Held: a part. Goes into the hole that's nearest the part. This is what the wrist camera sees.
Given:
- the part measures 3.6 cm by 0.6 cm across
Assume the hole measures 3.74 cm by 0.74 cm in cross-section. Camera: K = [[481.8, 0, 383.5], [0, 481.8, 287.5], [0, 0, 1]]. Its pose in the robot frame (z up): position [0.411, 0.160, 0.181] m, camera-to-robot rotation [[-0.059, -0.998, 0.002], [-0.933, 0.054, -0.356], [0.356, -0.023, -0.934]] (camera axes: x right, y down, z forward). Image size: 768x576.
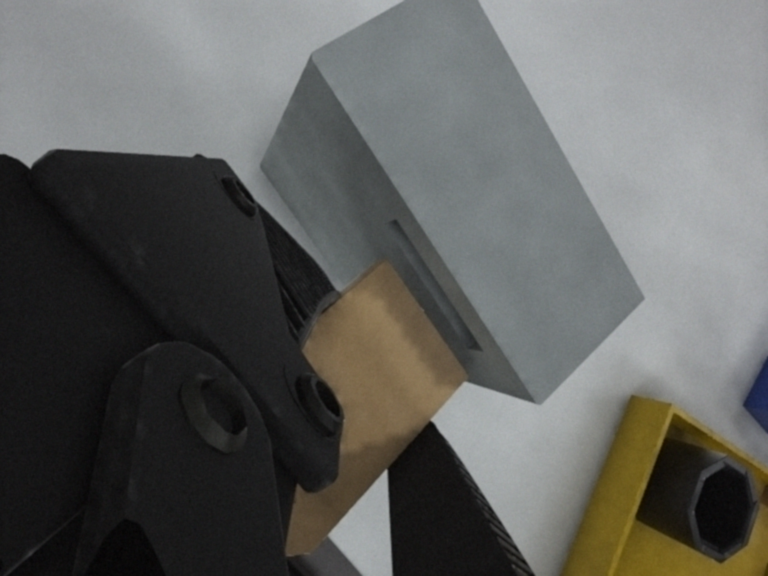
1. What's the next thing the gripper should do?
Swing the part's rear end 3.7° toward the top of the picture and 6.6° further from the camera, pivoting on its leading end. Shift the part 0.41 cm toward the top of the picture and 0.56 cm nearer to the camera. Then push it straight in.

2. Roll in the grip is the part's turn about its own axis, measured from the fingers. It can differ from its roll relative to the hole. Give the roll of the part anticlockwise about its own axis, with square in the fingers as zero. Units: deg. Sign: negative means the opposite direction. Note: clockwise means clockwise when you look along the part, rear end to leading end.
0.1

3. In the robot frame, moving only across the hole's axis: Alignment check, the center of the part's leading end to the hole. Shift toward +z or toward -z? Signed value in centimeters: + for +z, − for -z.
0.42

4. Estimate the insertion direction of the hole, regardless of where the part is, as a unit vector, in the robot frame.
[0.55, -0.84, 0.00]

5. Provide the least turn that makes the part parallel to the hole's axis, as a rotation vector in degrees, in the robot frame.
[-6, -4, -2]

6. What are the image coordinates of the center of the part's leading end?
(423, 319)

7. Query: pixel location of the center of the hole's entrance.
(434, 288)

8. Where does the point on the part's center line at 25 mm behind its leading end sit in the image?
(349, 391)

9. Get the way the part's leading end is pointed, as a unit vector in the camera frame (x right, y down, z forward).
[0.68, -0.61, 0.41]

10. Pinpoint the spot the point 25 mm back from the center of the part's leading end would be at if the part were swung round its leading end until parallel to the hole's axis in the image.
(343, 387)

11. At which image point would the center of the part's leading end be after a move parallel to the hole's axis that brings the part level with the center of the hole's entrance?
(438, 306)
